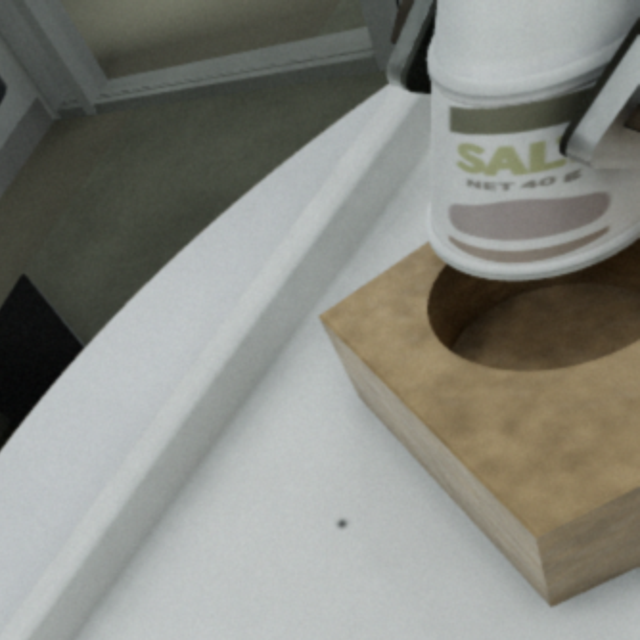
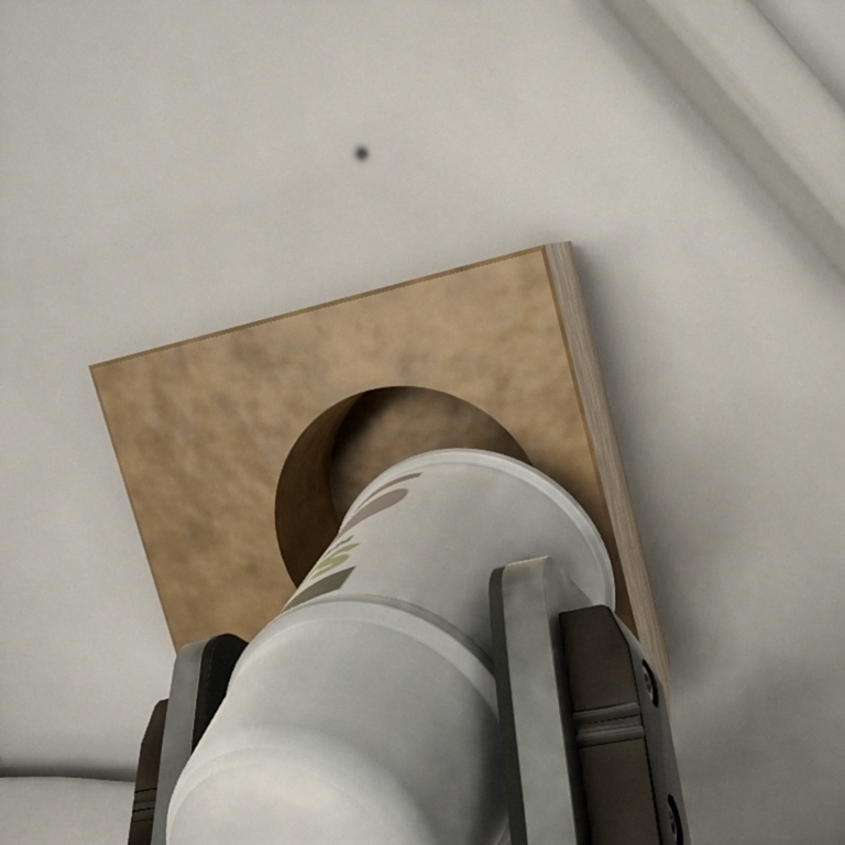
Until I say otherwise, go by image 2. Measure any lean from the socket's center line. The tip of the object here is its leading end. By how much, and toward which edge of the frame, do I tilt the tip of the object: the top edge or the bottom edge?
4° toward the bottom edge

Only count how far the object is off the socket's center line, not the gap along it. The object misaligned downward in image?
Yes

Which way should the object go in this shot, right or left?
It should go left.

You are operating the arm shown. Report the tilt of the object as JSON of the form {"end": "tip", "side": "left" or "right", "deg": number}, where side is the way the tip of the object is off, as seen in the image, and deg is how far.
{"end": "tip", "side": "right", "deg": 3}

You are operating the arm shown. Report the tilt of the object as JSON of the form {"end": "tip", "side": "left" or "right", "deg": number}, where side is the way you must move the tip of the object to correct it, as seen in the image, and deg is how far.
{"end": "tip", "side": "left", "deg": 3}

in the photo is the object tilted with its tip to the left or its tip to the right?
right
